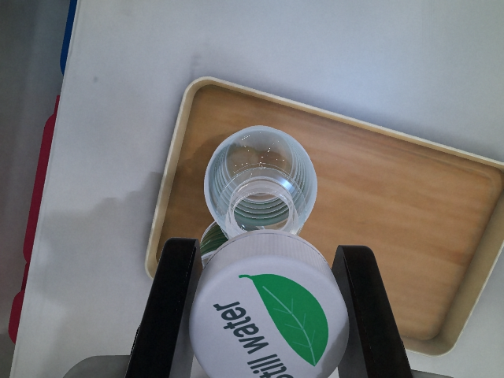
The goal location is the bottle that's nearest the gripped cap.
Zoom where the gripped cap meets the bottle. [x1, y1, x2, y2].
[120, 108, 390, 378]
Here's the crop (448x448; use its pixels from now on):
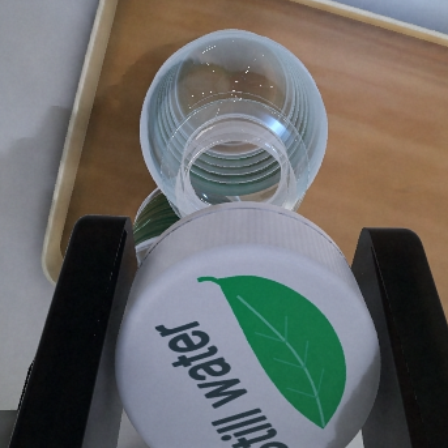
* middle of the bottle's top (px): (235, 192)
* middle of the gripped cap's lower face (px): (243, 309)
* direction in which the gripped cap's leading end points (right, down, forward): [0.02, -0.18, 0.98]
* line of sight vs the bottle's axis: 18 degrees
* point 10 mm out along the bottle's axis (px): (236, 208)
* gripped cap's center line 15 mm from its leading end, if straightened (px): (247, 375)
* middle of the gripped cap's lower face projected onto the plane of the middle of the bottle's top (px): (239, 219)
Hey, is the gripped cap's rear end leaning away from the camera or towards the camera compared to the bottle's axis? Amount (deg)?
towards, 1 degree
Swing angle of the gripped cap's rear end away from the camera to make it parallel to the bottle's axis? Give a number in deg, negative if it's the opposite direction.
1
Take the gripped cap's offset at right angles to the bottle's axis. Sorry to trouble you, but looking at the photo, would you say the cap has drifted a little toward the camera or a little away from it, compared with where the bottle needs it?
away
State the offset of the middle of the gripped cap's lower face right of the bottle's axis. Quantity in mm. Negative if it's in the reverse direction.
0.4
